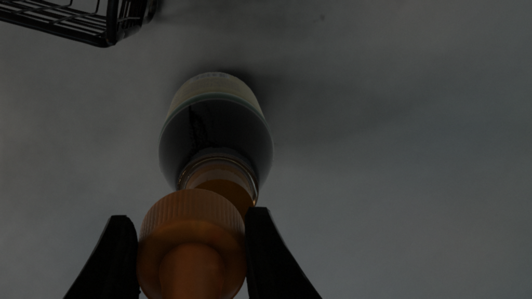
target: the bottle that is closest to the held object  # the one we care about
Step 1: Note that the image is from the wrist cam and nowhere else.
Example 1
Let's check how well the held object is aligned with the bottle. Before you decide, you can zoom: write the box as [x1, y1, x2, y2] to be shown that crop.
[70, 49, 320, 299]
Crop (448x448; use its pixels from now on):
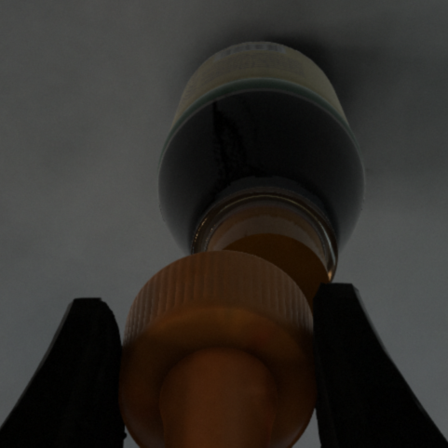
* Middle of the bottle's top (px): (266, 293)
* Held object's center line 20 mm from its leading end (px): (219, 397)
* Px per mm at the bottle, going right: 5.1
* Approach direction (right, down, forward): [-0.11, -0.30, 0.95]
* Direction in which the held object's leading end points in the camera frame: [-0.12, -0.30, 0.95]
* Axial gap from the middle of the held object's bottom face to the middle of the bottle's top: 2.4 cm
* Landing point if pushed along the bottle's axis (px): (224, 278)
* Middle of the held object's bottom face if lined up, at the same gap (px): (268, 350)
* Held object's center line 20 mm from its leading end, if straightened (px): (216, 397)
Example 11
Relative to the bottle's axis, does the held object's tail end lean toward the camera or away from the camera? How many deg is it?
0°
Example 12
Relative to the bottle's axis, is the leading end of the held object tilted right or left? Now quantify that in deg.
1° left
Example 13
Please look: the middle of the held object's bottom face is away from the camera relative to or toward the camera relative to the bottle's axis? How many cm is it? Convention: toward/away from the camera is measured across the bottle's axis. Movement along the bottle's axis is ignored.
0.3 cm toward
